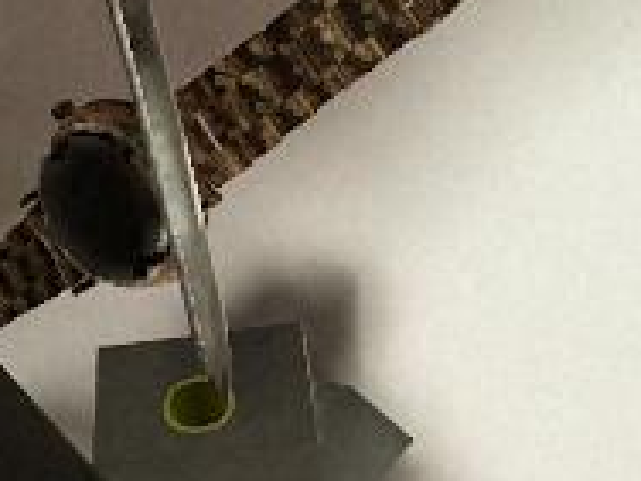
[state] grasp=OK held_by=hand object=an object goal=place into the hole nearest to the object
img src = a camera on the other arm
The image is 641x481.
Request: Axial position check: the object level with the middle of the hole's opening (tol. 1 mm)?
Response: Yes
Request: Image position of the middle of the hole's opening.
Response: (199, 403)
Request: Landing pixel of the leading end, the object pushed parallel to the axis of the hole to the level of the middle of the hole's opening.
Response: (225, 405)
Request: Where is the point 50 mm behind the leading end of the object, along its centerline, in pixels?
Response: (158, 116)
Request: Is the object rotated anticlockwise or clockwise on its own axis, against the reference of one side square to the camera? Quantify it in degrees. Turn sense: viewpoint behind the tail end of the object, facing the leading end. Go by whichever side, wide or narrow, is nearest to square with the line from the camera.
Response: Can't tell exactly from this view: probably between 16° clockwise and 15° anticlockwise. I'd look again from closer, or from another side.
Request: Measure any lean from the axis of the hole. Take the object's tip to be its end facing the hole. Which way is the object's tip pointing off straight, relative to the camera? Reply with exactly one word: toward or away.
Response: toward
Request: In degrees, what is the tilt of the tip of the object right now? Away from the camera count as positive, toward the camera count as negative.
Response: -10°
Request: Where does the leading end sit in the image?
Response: (224, 402)
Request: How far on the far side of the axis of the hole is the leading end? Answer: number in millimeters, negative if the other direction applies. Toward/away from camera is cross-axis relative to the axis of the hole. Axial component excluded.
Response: -1
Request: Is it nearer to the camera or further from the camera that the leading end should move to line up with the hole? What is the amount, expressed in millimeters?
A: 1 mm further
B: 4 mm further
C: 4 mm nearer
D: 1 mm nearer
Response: A
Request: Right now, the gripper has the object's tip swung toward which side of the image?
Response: Right
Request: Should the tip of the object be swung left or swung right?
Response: It should be swung left.
